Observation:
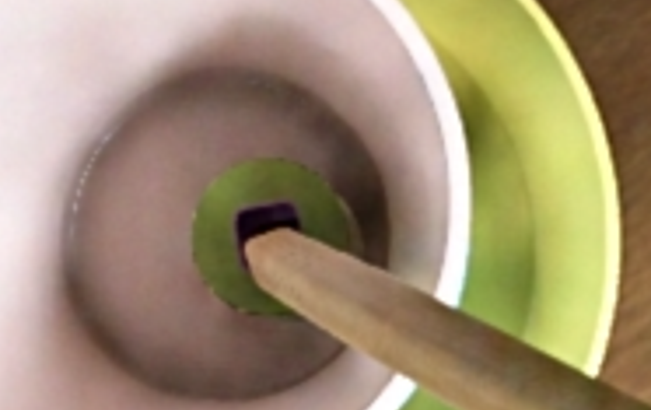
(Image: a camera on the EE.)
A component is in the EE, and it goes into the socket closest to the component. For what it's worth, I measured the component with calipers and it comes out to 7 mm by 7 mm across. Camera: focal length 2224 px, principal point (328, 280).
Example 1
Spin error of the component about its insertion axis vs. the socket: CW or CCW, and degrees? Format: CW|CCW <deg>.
CCW 10
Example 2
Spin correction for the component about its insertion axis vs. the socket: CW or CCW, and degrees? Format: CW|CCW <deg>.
CW 10
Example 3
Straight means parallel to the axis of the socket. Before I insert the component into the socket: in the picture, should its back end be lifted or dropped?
Lifted
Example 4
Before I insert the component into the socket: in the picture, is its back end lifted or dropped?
Dropped
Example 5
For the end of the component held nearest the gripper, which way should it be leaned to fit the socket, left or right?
left
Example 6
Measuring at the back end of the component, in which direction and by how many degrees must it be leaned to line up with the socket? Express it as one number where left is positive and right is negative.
+14°
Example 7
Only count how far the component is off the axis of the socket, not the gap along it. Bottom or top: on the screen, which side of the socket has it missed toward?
bottom
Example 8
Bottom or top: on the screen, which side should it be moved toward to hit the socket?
top
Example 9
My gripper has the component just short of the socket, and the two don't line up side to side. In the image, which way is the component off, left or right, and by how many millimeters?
Right, 1 mm
